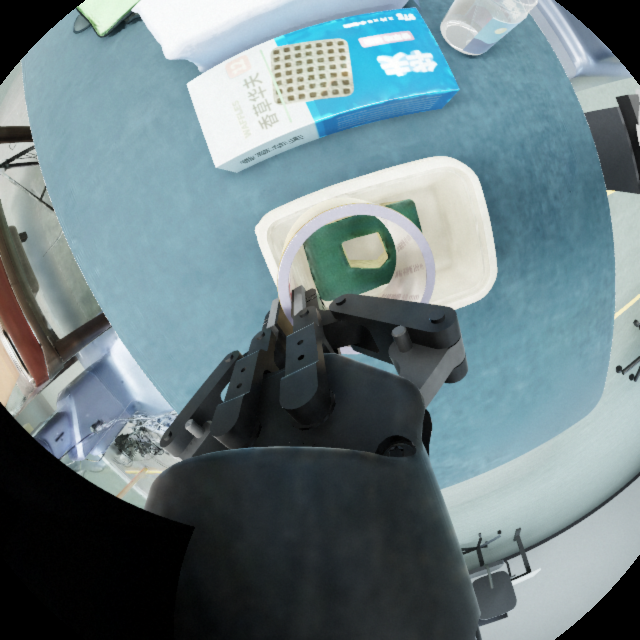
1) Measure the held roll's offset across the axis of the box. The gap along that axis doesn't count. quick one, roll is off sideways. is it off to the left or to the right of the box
to the left

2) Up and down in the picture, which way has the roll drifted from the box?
Down

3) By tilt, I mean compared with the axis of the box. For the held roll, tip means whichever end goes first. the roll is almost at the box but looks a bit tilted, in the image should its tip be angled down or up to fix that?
its tip should be angled down.

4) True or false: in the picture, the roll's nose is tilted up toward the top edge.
True

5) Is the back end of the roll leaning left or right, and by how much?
Right, 8°
